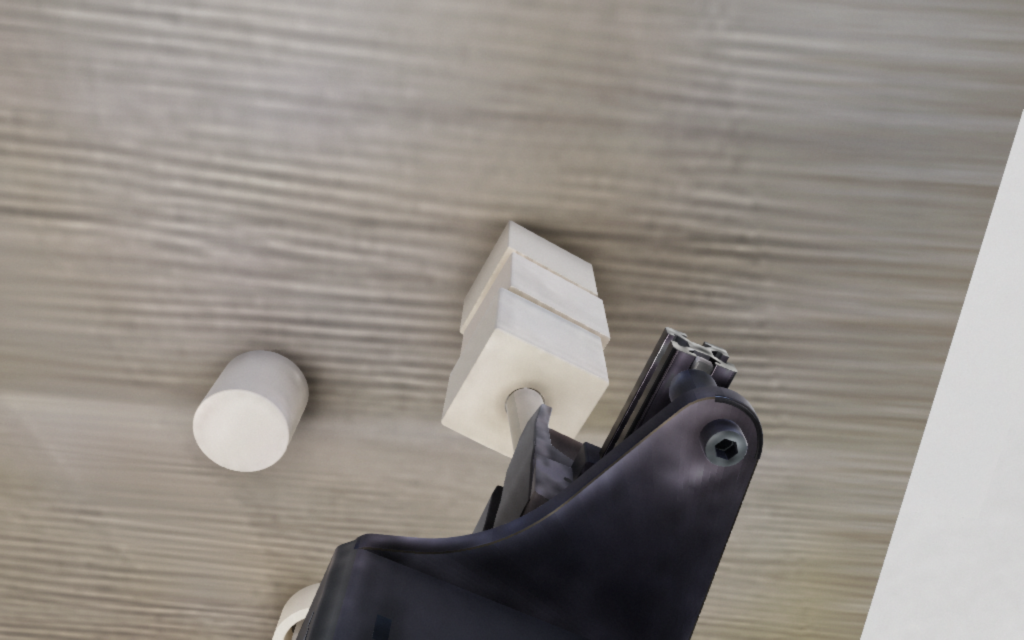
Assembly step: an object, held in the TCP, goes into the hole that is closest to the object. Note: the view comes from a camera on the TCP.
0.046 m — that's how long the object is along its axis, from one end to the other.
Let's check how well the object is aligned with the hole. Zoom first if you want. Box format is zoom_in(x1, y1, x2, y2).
zoom_in(490, 340, 590, 440)
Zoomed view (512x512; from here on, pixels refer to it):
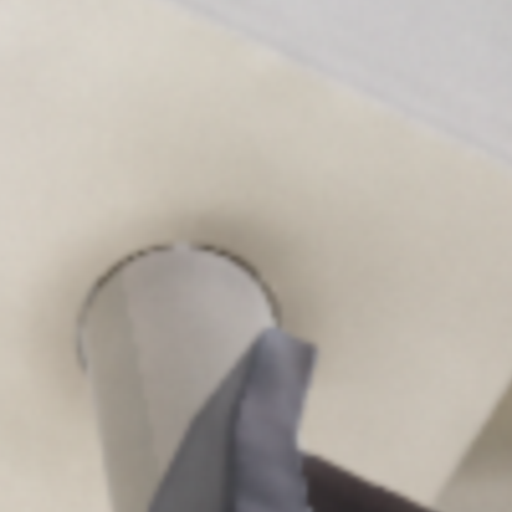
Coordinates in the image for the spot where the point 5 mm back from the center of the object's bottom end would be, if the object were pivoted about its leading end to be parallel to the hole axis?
(177, 381)
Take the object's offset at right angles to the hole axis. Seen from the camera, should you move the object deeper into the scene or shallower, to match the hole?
Deeper
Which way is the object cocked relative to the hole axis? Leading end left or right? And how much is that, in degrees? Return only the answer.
left, 5°
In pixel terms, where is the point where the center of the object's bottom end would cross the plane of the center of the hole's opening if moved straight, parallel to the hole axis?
(177, 287)
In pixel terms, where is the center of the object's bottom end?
(177, 329)
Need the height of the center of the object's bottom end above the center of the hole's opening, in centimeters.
0.4 cm
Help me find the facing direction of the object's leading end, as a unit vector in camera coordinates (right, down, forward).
[-0.08, -0.35, 0.93]
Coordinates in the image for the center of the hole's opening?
(181, 336)
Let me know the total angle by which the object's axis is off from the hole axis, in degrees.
5°
